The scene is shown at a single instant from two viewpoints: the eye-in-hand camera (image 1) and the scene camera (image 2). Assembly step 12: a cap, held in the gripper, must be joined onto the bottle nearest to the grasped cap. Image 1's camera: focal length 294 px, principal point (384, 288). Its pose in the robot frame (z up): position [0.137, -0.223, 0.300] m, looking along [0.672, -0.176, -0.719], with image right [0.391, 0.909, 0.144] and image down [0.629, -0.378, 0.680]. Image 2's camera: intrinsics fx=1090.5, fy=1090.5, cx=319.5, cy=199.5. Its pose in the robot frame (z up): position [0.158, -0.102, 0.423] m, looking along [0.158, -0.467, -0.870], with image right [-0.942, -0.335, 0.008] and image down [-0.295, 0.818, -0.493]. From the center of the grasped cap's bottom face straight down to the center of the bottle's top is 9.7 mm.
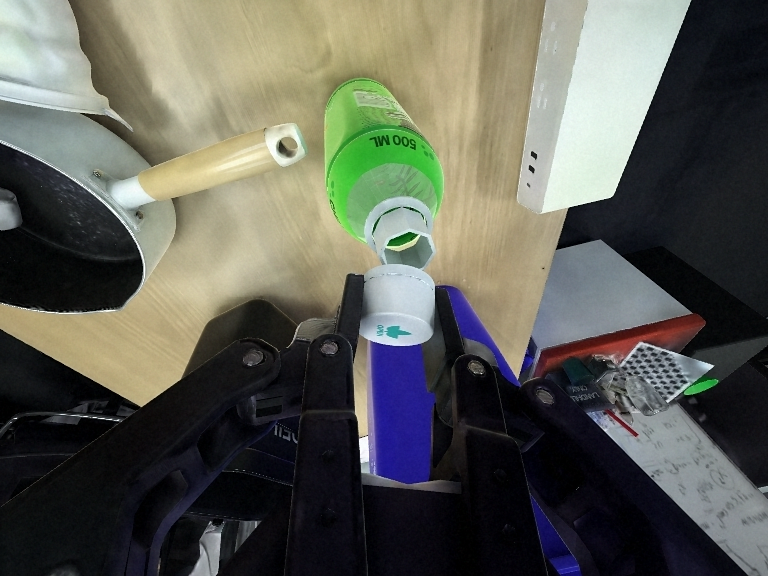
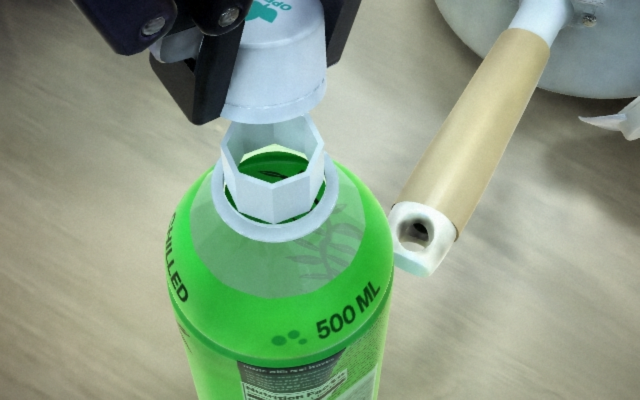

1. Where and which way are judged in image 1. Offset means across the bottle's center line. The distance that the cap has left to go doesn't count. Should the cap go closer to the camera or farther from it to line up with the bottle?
Closer
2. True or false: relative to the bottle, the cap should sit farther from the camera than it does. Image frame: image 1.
False
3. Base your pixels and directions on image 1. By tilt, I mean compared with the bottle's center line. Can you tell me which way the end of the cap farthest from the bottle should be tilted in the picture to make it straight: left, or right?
Right
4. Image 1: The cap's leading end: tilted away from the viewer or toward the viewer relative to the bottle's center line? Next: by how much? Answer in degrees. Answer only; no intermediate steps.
12° toward
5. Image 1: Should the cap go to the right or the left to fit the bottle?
It should go to the right.
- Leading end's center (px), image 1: (397, 285)
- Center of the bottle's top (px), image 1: (407, 254)
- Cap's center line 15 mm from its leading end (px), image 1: (395, 318)
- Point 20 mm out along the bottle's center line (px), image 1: (418, 286)
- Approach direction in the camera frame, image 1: [-0.14, -0.68, 0.72]
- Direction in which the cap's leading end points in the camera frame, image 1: [0.10, -0.85, 0.52]
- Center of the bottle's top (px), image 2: (272, 143)
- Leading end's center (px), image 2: (263, 87)
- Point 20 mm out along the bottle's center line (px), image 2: (269, 95)
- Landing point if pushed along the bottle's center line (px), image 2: (264, 111)
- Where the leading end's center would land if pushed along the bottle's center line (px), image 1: (393, 270)
